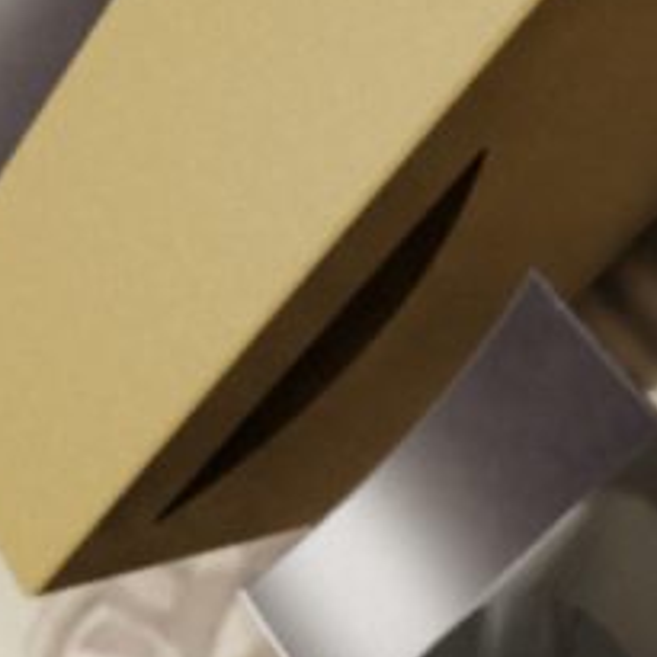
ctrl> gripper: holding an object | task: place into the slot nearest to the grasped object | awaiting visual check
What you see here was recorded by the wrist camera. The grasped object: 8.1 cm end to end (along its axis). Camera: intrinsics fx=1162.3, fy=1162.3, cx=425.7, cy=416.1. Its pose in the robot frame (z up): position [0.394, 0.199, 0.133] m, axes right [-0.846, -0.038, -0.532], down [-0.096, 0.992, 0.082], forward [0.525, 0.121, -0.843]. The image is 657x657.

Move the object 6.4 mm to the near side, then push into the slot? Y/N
Yes. It's already straight, so go ahead.

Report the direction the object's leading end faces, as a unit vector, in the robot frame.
[0.73, -0.69, -0.02]

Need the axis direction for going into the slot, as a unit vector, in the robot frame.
[0.71, -0.71, 0.00]

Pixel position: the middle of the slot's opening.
(331, 355)

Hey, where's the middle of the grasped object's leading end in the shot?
(388, 441)

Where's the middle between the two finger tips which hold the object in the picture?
(524, 653)

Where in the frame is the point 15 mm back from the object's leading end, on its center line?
(477, 560)

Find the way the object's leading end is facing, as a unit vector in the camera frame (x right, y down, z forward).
[-0.58, -0.75, 0.32]

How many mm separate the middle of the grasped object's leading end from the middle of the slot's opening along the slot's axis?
8.5 mm

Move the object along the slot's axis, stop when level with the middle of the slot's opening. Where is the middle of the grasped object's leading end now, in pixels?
(341, 376)

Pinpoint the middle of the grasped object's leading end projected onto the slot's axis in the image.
(380, 423)

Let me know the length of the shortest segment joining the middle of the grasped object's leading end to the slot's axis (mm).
6.4 mm
